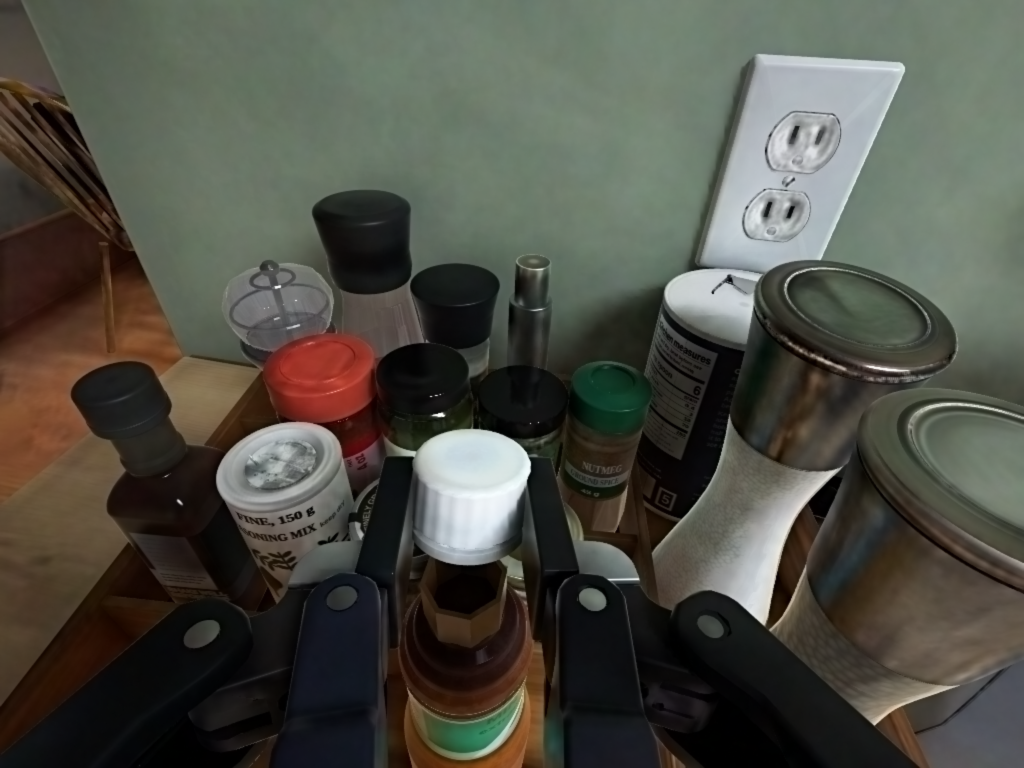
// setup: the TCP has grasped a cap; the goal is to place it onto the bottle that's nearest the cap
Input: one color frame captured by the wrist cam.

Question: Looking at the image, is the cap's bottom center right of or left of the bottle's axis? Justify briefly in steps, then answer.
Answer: Bottom at x=468, y=520, bottle at x=464, y=576
Gap along the axis ≈ 25.1 mm
Pushed straight on, it lands at x=470, y=574
Its miss has a component of 6.7 px right
Scale that way ≈ 3.56 px/mm
Offset = 6.7 / 3.56 = 1.9 mm
=> right

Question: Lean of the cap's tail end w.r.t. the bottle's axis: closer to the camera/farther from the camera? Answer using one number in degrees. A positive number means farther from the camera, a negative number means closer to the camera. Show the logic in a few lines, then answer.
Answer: Bottom at x=468, y=520
10 mm back along its center line: x=470, y=488
If it were straight, that would be at x=468, y=495
The difference has a component of 7.1 px farther from the camera
At about 3.28 px/mm, that's 7.1 / 3.28 = 2.2 mm
Its tail end leans asin(2.2 / 10) = 13° that way, so its bottom points closer to the camera
=> 13

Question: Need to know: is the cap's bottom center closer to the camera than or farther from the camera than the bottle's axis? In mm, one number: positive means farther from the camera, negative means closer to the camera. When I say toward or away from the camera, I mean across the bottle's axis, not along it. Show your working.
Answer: Bottom at x=468, y=520, bottle at x=464, y=576
Gap along the axis ≈ 25.1 mm
Pushed straight on, it lands at x=470, y=574
Its miss has a component of 1.2 px farther from the camera
Scale that way ≈ 3.25 px/mm
Offset = 1.2 / 3.25 = 0.4 mm
=> 0.4
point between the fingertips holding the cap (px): x=469, y=487
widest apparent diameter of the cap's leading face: 120 px
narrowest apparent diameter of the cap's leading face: 82 px
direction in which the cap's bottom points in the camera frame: [-0.08, 0.90, 0.44]
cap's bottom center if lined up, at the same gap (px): x=461, y=522
